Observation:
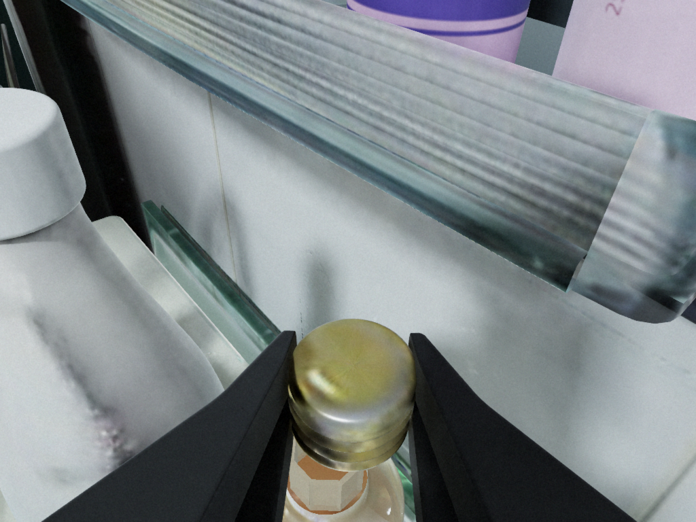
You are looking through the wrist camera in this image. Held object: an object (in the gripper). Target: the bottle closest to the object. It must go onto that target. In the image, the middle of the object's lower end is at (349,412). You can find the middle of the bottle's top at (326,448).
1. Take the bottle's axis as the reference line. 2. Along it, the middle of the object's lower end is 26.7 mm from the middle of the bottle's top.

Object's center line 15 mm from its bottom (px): (351,374)
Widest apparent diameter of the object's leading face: 120 px
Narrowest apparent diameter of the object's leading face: 109 px
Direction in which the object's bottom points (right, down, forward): [-0.02, 0.71, 0.70]
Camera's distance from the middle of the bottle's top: 14.3 cm
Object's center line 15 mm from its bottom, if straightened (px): (352,369)
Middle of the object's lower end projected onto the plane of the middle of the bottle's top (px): (346,472)
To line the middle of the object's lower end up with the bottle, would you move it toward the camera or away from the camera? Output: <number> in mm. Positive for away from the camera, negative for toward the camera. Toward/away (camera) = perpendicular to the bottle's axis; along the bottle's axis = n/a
+6.3
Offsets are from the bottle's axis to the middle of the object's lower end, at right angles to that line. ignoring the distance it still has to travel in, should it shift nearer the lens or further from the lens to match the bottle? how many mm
further from the lens, 6.3 mm
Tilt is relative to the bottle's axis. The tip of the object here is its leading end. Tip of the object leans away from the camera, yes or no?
Yes
